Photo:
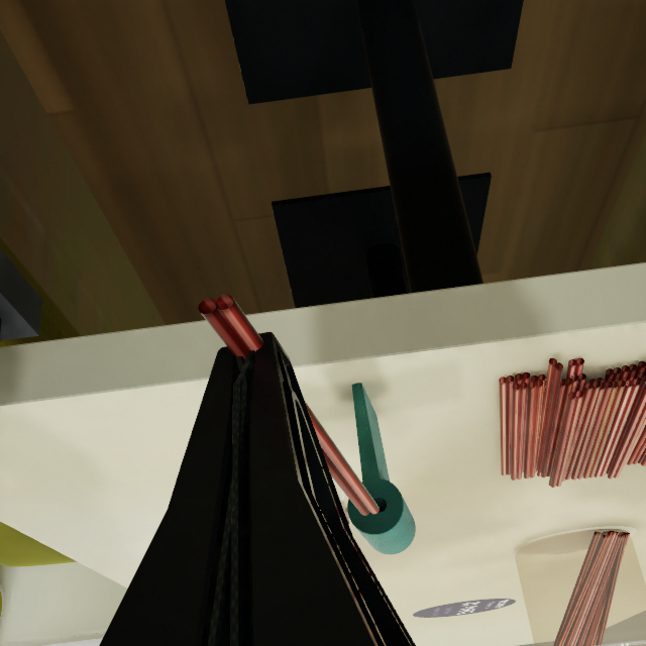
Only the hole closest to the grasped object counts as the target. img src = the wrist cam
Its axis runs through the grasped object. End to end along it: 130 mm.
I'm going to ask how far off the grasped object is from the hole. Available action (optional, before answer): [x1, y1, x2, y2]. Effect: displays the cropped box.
[330, 470, 450, 590]
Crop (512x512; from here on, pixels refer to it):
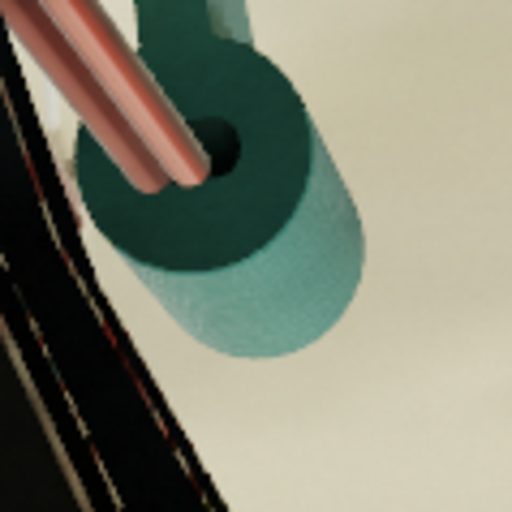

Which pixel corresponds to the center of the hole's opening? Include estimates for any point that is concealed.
[191, 151]

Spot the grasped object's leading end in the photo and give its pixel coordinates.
[170, 170]

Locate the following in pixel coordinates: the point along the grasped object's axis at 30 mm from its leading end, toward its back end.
[82, 53]

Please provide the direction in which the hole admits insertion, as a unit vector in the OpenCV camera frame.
[0.22, 0.45, 0.86]

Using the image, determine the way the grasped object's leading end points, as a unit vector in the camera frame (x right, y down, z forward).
[0.24, 0.46, 0.85]

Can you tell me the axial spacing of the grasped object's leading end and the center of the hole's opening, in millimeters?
31 mm

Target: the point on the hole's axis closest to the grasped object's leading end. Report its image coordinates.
[124, 49]

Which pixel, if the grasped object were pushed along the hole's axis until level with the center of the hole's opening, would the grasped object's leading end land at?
[234, 260]

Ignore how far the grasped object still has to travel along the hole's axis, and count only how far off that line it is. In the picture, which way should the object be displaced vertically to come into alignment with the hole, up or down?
Up

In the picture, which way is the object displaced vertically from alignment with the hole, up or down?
Down

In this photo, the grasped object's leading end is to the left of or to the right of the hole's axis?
right

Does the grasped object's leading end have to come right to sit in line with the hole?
no

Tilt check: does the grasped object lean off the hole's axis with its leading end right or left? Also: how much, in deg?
right, 1°
